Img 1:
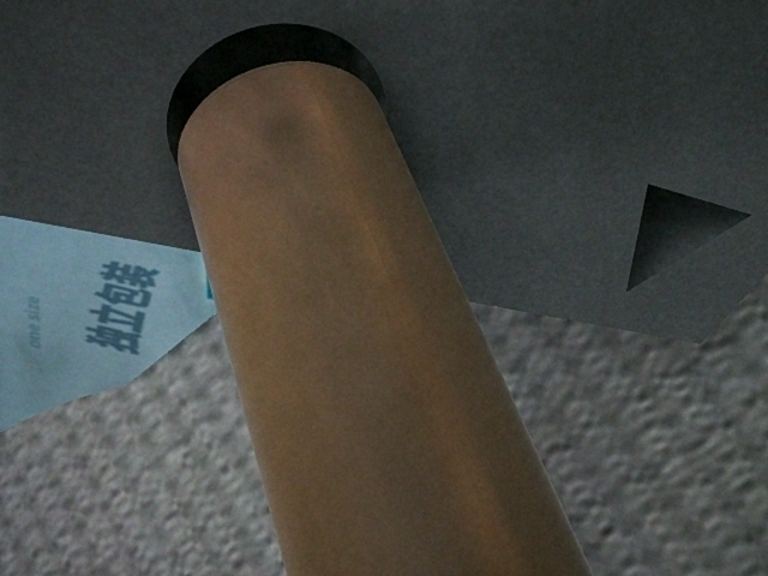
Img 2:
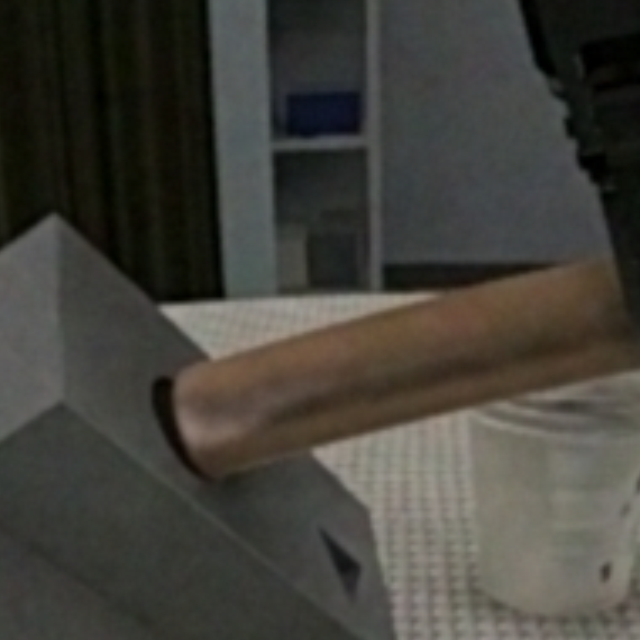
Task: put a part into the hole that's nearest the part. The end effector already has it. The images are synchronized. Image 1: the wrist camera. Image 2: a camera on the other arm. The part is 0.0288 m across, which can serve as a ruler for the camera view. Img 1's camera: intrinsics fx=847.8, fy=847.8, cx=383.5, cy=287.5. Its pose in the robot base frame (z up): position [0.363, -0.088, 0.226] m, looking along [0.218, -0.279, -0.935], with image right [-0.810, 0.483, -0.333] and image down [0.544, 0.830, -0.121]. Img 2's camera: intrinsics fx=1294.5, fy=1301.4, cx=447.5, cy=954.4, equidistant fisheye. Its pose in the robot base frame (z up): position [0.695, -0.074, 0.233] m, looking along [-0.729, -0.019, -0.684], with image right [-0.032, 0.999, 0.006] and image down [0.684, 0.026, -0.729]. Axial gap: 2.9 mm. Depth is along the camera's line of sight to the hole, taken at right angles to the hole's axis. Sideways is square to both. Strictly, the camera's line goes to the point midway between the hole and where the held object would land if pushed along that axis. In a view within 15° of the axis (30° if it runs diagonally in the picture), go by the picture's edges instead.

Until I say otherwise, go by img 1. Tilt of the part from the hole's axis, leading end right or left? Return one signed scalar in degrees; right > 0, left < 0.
-3

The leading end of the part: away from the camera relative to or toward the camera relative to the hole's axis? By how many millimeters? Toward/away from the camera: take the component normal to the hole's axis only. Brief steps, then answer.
Img 1: leading end at x=280, y=138, hole at x=279, y=126
Img 2: leading end at x=196, y=424, hole at x=187, y=429
Let g be the gap along the axis, d the offset away from img 1's camera, and s the offset to the right in img 1
s ≈ -0.4 mm
In img 1 it looks 1.5 mm out along the axis: 0.56 g + 0.83 d = 1.5
In img 2 it looks 2.5 mm out along the axis: 0.93 g - 0.08 d + 0.36 s = 2.5
Solving: g = 2.8 mm, d = -0.1 mm
Answer: toward, 0.1 mm

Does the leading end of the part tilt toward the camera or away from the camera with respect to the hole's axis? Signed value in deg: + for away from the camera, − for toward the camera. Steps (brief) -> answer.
If it were straight, the part would be seen about 35° from end-on
It's seen about 47° from end-on
Its back end leans 47 - 35 = 12° away from the camera, so its leading end points toward the camera
Answer: -12

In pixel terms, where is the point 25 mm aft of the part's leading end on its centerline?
x=330, y=279

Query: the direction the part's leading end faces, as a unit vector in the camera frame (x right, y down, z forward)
[-0.31, -0.79, 0.52]

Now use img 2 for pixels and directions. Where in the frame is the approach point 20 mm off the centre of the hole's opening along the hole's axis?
x=254, y=392

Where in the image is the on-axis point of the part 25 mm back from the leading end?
x=288, y=396

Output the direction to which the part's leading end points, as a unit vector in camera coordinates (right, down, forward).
[-0.95, 0.14, 0.26]

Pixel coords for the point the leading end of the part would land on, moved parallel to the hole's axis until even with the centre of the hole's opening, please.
x=187, y=429

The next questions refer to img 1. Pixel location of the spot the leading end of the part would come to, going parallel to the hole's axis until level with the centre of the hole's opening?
x=276, y=127

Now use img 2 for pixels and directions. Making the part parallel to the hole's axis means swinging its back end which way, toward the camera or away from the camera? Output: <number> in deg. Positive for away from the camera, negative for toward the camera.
0
